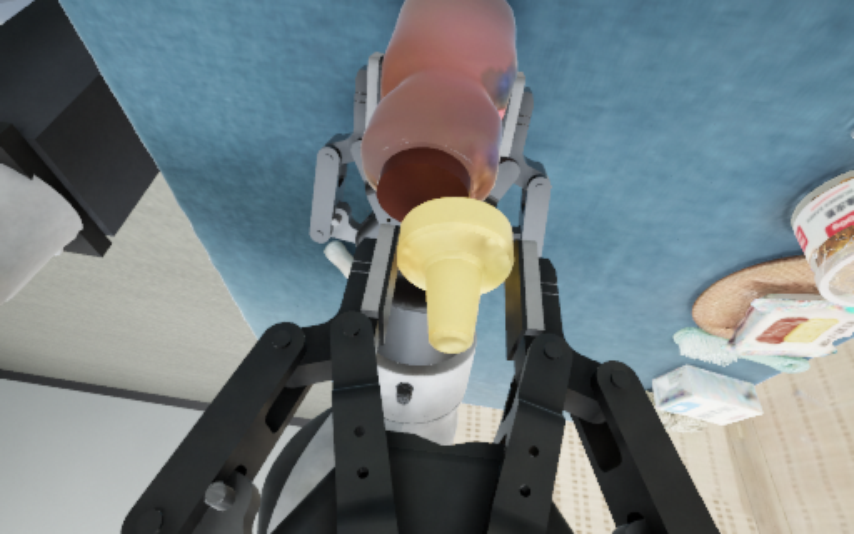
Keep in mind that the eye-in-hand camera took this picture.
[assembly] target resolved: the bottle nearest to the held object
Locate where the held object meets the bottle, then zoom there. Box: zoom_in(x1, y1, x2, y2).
zoom_in(370, 100, 630, 360)
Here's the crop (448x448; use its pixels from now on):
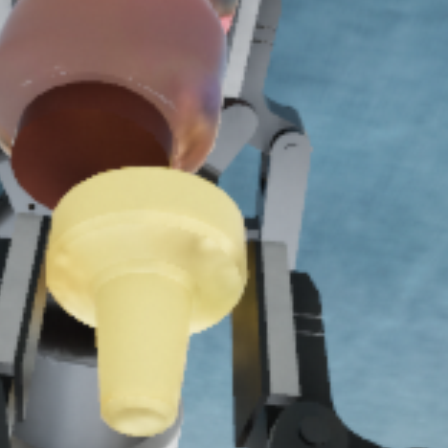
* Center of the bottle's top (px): [89, 171]
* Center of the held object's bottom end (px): [147, 234]
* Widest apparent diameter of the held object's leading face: 194 px
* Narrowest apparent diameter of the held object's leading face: 125 px
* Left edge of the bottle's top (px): [9, 158]
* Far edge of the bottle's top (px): [84, 222]
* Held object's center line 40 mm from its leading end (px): [137, 400]
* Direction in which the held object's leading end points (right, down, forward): [0.08, -0.81, 0.58]
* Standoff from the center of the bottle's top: 14.6 mm
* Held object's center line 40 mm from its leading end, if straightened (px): [125, 401]
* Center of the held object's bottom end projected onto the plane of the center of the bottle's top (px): [153, 184]
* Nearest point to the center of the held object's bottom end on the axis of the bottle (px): [80, 220]
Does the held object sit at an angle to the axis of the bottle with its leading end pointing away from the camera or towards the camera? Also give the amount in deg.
Away, 1°
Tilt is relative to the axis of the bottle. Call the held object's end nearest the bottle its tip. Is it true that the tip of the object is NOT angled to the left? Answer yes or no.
no
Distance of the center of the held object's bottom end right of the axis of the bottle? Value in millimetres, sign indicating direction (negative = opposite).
14.7
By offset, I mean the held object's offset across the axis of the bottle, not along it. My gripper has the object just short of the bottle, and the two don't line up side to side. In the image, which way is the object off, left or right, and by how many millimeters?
Right, 14.7 mm
